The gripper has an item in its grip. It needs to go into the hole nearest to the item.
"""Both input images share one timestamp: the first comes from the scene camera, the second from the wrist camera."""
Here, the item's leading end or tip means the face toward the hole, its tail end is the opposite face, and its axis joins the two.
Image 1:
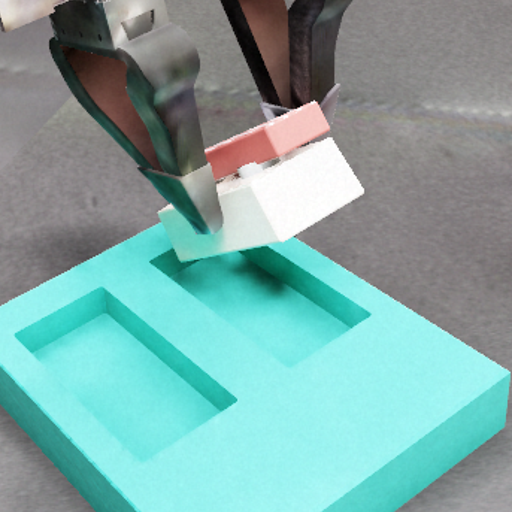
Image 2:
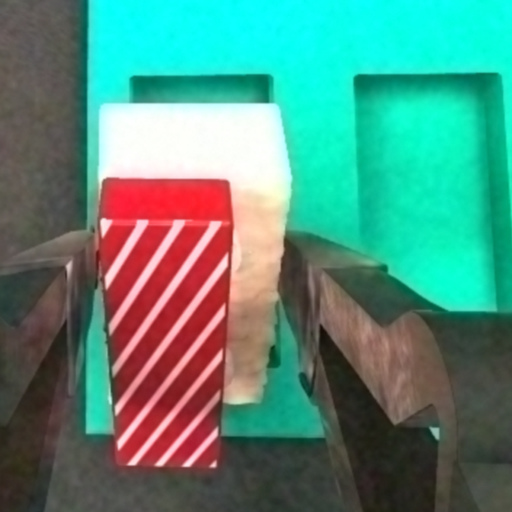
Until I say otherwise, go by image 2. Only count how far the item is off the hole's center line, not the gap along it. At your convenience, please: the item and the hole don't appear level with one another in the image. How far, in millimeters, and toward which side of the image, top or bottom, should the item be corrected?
Toward the bottom, 3.2 mm
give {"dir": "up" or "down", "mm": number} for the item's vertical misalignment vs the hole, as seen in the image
{"dir": "up", "mm": 3.2}
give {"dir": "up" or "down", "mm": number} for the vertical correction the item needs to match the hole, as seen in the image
{"dir": "down", "mm": 3.2}
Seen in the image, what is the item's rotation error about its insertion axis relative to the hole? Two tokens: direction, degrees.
clockwise 2
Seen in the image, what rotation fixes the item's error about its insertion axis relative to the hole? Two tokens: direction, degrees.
anticlockwise 2
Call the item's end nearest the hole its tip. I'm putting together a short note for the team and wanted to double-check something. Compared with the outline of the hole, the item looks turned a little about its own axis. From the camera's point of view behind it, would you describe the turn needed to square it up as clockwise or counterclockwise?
Counterclockwise
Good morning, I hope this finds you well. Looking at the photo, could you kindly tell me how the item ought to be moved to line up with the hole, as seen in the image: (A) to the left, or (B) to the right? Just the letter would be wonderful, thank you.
B
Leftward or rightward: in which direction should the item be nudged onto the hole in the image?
Rightward
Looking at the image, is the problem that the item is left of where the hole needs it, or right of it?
It's left of it.
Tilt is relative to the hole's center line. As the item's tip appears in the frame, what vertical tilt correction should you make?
Tip tilted down
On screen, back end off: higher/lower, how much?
Lower, 38°
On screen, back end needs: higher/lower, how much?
Higher, 38°
